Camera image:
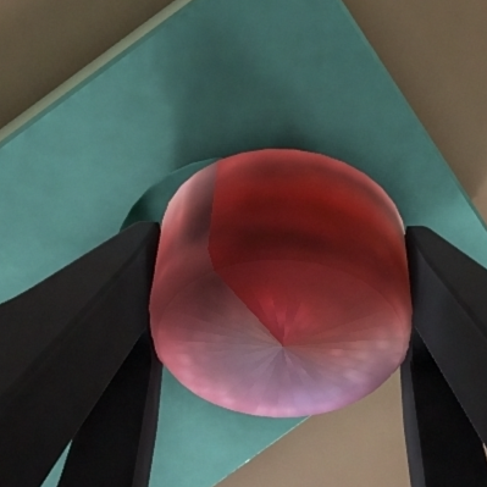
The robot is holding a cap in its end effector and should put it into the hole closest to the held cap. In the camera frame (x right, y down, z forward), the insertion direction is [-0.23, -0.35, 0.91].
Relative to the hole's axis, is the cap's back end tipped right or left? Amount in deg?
left, 13°

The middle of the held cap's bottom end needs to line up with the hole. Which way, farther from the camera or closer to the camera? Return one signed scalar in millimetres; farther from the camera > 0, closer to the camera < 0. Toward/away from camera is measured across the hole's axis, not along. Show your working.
Leading end at (285, 246), hole at (236, 274)
Gap along the axis ≈ 8.2 mm
Pushed straight in, it lands at (278, 228)
Its miss has a component of 32.6 px closer to the camera
Scale that way ≈ 6.68 px/mm
Offset = 32.6 / 6.68 = 4.9 mm
So: 4.9

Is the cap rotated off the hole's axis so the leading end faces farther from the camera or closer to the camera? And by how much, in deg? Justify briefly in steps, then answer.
Leading end at (285, 246)
10 mm back along its center line: (284, 302)
If it were straight, that would be at (295, 271)
The difference has a component of 29.8 px farther from the camera
At about 7.51 px/mm, that's 29.8 / 7.51 = 4.0 mm
Its back end leans asin(4.0 / 10) = 24° that way, so its leading end points closer to the camera
So: closer, 24°

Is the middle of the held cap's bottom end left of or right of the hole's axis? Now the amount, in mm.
right, 7.5 mm

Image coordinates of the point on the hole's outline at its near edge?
(200, 160)

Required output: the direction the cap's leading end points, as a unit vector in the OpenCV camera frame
[-0.07, -0.73, 0.68]

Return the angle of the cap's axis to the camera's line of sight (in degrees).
44°

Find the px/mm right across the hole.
7.1
